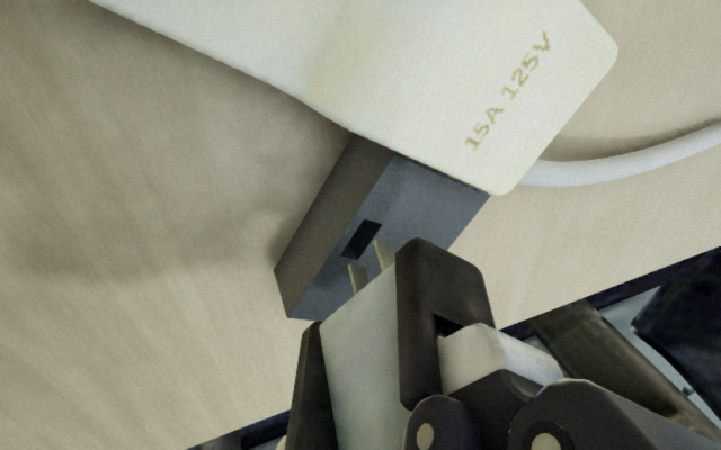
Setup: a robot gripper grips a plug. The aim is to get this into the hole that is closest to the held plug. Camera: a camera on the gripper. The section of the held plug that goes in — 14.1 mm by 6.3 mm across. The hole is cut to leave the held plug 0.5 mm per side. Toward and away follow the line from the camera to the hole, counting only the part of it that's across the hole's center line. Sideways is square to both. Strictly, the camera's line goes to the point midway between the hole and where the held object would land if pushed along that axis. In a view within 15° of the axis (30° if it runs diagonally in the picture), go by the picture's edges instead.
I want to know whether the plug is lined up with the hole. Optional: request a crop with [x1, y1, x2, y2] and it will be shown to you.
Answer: [240, 160, 500, 420]
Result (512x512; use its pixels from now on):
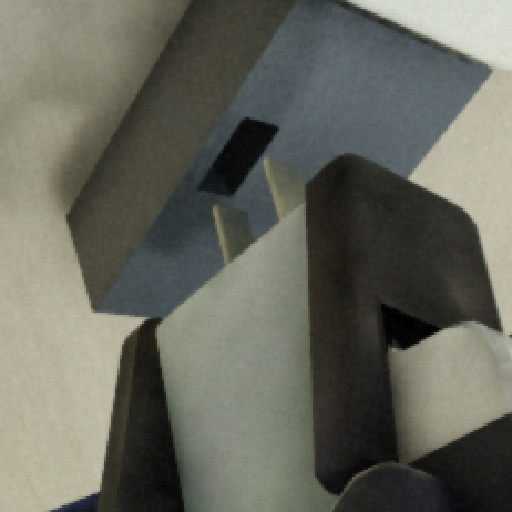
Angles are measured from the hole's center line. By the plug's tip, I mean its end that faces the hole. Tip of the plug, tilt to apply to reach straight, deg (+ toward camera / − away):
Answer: -7.5°
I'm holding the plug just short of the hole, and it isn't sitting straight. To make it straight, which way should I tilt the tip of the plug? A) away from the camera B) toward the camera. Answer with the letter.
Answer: A
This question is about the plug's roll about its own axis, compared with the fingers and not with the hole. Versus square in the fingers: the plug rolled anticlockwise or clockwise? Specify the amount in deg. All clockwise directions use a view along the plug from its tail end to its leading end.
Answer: 1.3 degrees clockwise
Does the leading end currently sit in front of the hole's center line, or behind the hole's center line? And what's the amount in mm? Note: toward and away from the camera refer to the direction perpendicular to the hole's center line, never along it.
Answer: 1 mm in front
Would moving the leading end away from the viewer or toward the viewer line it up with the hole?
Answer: Away
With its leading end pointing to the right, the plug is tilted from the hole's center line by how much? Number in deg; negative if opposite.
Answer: 12.3
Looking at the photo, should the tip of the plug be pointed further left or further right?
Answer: It should be pointed further left.
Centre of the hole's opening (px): [238, 158]
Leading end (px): [254, 186]
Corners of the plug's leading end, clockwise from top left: [210, 206], [267, 154], [298, 164], [242, 214]
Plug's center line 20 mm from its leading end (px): [285, 305]
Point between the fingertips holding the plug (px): [284, 272]
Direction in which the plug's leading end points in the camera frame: [-0.20, -0.76, 0.61]
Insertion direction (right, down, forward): [-0.35, -0.60, 0.72]
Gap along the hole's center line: 8 mm
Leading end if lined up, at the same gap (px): [255, 189]
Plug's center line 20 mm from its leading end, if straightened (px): [309, 284]
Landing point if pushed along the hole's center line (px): [236, 154]
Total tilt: 14.4 degrees
